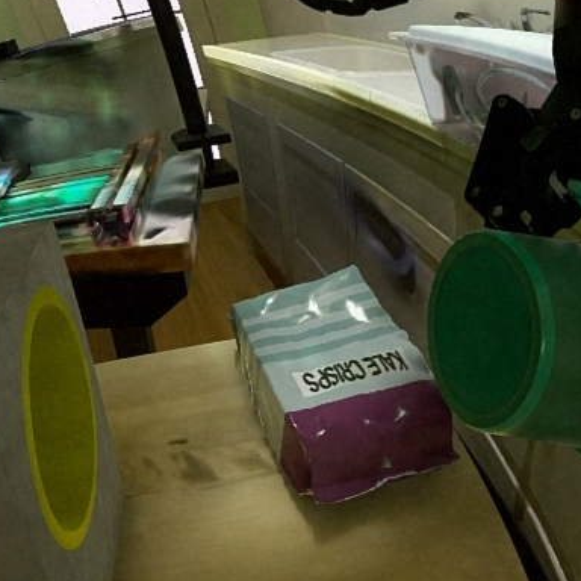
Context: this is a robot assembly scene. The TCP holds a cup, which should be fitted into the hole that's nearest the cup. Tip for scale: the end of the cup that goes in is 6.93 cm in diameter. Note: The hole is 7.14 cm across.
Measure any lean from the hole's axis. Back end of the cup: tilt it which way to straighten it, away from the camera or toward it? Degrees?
Toward the camera, 14.9°
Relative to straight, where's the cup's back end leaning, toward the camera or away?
It's leaning away from the camera.
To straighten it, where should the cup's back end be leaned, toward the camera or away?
It should be leaned toward the camera.
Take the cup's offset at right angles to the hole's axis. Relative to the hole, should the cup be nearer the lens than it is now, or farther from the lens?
Nearer
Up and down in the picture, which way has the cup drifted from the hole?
Up
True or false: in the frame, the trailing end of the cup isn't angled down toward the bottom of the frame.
False
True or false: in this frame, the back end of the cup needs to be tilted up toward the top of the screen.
True
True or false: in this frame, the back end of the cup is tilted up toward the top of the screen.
False
